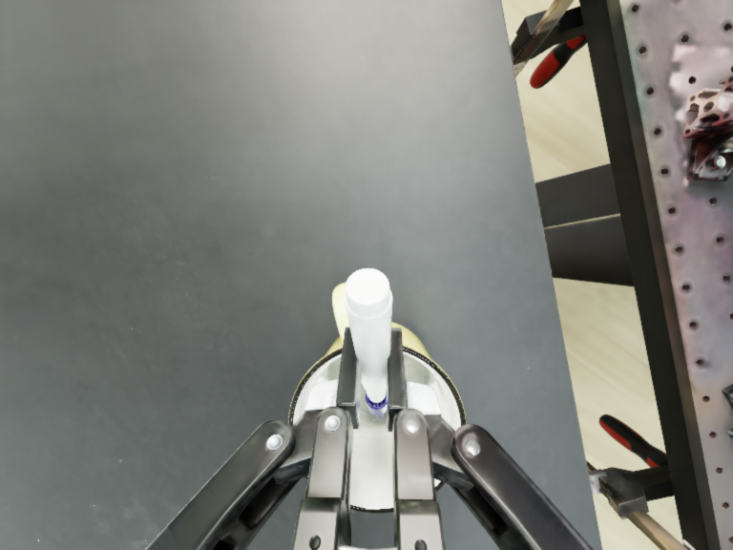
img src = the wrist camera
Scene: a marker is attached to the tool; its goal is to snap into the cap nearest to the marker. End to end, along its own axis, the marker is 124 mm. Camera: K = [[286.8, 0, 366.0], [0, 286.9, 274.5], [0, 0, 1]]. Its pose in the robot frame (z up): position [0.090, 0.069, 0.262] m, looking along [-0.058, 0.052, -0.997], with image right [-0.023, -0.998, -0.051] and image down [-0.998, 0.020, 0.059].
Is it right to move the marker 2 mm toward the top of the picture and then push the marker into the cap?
Yes. It's already straight, so go ahead.

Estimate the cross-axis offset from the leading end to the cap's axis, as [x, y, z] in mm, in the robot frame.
[1.5, 0.2, -1.2]

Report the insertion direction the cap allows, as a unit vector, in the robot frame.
[-0.64, 0.00, -0.77]

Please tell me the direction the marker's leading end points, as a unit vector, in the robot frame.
[-0.63, 0.00, -0.78]
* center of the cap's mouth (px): (376, 396)
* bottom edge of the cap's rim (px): (377, 407)
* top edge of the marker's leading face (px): (376, 382)
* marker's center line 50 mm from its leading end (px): (374, 367)
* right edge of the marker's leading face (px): (385, 392)
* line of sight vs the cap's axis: 13 deg
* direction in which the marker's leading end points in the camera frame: [0.05, 0.58, 0.81]

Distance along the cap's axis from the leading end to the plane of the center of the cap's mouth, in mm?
Can't tell exactly when looking along the axis: about 2 to 24 mm. A side view would settle it.
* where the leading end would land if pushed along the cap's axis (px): (377, 399)
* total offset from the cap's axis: 2 mm
